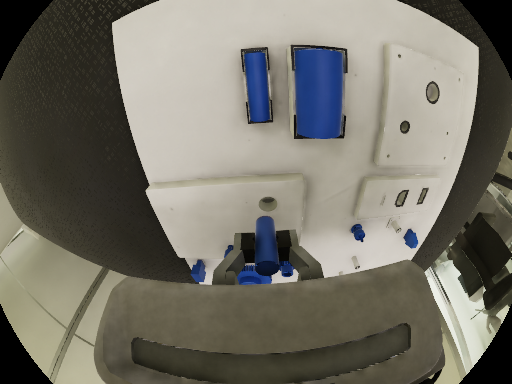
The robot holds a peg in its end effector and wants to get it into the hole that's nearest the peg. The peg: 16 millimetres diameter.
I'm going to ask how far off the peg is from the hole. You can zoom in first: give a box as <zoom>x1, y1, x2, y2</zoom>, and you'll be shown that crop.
<zoom>210, 190, 320, 300</zoom>
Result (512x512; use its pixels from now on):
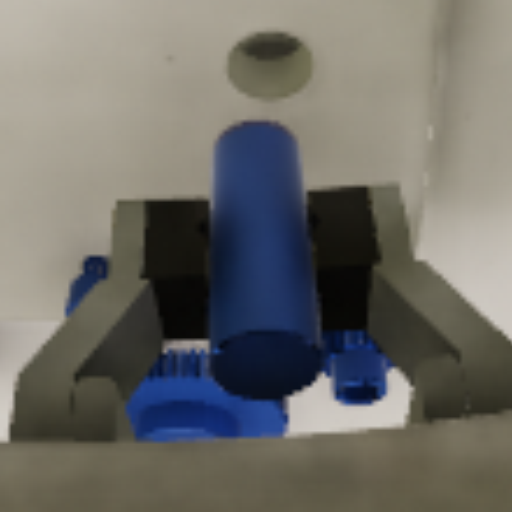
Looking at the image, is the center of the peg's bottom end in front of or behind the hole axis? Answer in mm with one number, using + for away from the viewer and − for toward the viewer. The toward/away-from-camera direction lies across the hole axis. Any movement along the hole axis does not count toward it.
4
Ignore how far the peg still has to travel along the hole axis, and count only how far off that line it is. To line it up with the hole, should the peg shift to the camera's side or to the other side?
the camera's side
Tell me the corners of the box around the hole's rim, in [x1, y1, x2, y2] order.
[226, 32, 313, 100]
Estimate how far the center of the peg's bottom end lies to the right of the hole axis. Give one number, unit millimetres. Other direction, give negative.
-3
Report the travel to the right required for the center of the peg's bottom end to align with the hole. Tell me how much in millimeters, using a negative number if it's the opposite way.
3
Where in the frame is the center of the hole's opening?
[269, 67]
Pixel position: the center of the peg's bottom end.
[256, 154]
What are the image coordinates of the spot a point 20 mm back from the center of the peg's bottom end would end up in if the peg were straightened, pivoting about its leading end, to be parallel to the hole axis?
[257, 238]
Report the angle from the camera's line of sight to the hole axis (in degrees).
38°
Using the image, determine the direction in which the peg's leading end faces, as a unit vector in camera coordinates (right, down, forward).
[0.01, -0.47, 0.88]
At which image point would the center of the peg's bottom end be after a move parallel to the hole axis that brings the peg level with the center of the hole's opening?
[255, 86]
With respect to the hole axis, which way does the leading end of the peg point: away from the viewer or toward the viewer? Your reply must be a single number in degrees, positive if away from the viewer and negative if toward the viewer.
6
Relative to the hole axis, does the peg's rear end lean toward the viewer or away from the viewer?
toward
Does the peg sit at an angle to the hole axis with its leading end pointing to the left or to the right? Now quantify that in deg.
left, 1°
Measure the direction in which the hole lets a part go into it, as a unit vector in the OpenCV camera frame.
[0.02, -0.56, 0.83]
